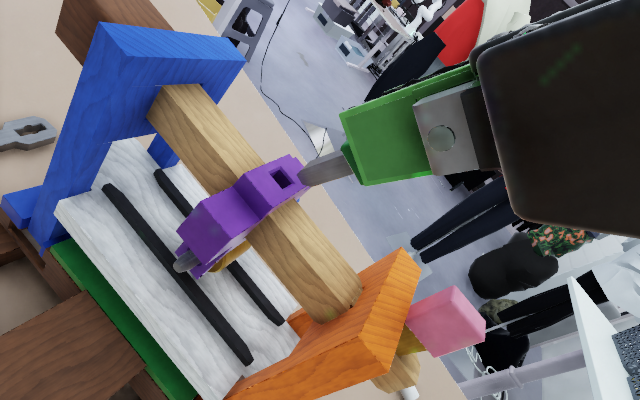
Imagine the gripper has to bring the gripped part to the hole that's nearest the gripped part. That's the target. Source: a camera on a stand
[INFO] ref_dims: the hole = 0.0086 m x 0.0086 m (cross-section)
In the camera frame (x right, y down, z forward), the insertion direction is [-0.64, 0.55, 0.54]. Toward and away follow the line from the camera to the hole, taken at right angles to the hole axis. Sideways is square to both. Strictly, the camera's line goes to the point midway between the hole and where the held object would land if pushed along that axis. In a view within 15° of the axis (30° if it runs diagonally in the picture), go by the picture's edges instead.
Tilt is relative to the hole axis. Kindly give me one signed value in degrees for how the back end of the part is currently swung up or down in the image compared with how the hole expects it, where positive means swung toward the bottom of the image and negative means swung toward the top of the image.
+17.4°
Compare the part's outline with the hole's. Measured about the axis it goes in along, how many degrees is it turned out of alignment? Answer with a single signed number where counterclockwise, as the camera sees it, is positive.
+10.7 degrees
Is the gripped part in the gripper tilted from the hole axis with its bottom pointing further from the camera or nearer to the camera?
further
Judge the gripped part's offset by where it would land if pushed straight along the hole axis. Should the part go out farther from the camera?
Yes
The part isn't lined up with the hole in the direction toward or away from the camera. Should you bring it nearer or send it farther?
Farther
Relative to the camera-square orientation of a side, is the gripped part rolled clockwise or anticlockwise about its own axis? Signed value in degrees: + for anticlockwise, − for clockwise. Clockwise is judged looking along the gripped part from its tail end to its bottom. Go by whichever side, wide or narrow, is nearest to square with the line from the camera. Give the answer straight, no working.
+18.7
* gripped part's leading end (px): [302, 176]
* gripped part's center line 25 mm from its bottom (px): [350, 160]
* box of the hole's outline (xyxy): [269, 167, 294, 189]
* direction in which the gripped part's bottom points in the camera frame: [-0.73, 0.19, 0.66]
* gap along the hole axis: 11.7 mm
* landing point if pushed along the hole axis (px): [285, 193]
